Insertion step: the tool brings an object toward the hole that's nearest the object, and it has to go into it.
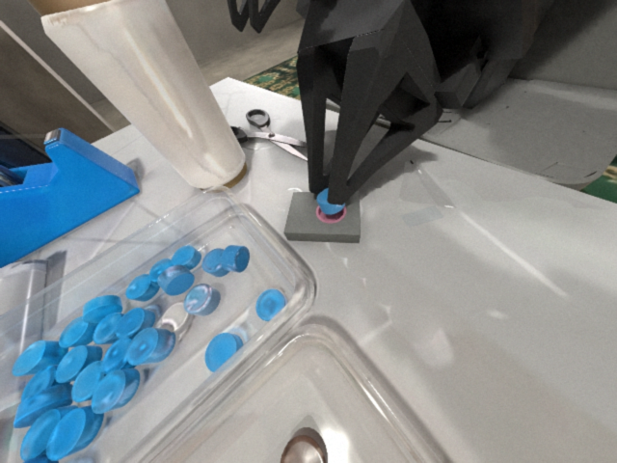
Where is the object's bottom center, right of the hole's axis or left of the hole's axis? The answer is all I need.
Right
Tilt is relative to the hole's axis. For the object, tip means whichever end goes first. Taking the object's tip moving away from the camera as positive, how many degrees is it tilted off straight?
-11°
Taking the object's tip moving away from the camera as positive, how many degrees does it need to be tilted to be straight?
11°
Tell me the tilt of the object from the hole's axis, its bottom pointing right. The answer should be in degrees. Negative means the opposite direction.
12
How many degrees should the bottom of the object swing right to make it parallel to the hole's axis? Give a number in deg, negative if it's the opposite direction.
-12
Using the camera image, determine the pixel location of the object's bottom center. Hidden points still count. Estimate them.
(333, 206)
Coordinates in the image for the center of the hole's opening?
(331, 210)
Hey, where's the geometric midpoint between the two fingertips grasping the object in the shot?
(325, 198)
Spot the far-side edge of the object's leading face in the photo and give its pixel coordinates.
(332, 198)
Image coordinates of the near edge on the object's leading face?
(333, 214)
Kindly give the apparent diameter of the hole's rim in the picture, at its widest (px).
26 px
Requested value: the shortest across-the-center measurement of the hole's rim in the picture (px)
20 px
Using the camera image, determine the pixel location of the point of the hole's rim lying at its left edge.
(318, 212)
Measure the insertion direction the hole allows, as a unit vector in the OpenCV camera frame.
[0.16, 0.53, 0.83]
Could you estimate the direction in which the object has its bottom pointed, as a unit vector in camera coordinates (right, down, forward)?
[0.36, 0.65, 0.67]
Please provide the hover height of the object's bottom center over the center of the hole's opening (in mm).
2.9 mm
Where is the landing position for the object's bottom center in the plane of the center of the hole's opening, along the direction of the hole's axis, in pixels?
(333, 208)
